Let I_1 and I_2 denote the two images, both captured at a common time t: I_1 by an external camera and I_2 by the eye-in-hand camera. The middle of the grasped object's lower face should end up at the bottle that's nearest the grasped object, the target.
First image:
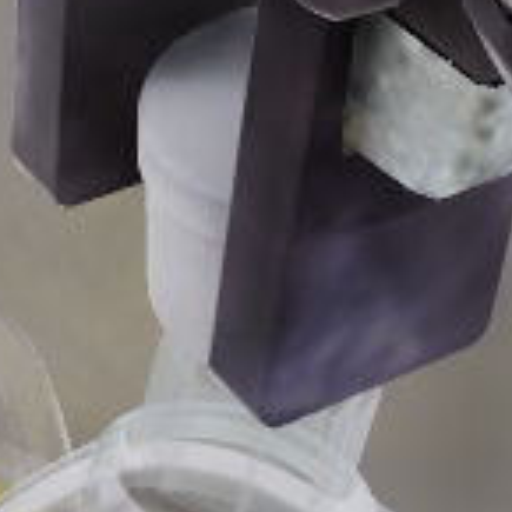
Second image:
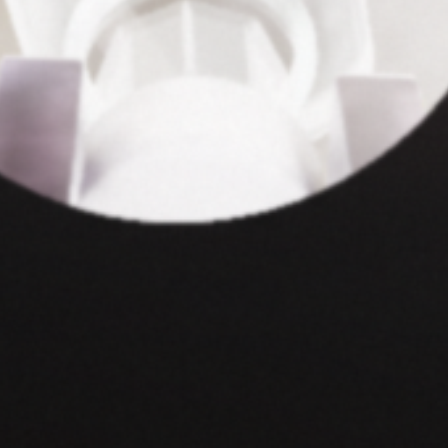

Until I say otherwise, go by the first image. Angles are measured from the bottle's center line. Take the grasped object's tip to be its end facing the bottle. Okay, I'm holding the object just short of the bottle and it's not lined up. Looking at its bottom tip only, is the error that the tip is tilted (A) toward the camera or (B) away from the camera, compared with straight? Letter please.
B
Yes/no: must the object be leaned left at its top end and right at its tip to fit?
no
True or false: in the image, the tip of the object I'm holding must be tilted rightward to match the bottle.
False
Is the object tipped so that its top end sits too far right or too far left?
left
